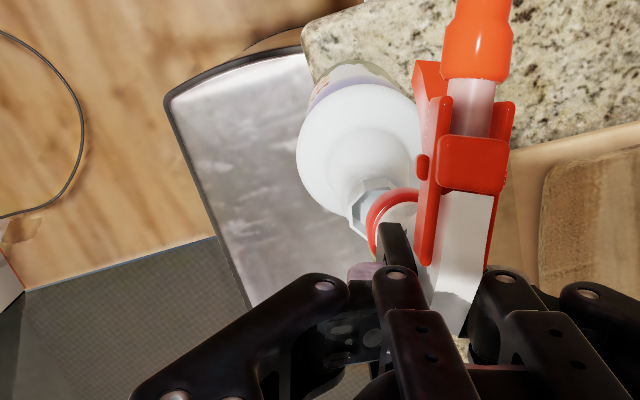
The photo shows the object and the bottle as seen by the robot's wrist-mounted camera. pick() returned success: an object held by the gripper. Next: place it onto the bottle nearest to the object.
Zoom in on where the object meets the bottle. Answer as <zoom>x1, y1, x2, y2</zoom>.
<zoom>130, 40, 490, 400</zoom>
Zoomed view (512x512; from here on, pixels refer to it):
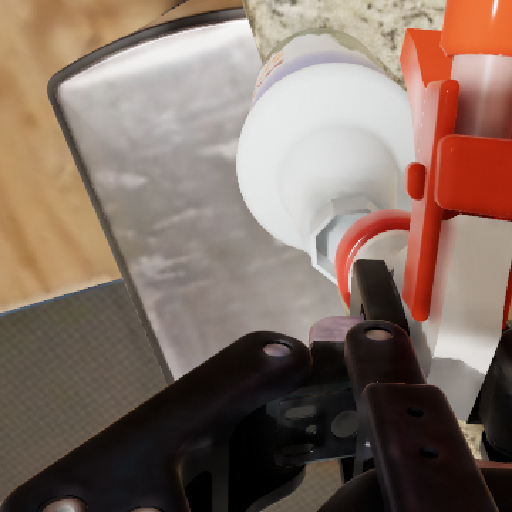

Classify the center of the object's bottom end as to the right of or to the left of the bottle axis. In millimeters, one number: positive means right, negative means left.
10

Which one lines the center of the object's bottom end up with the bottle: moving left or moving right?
left

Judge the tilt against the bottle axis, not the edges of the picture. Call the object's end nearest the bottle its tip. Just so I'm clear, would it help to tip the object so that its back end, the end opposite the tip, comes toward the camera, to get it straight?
No
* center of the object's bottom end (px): (390, 264)
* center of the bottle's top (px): (352, 248)
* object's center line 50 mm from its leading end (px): (423, 315)
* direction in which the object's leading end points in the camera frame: [0.02, -0.18, 0.98]
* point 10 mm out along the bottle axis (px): (355, 261)
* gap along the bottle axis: 13 mm
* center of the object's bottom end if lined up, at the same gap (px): (356, 266)
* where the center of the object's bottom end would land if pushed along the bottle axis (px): (384, 245)
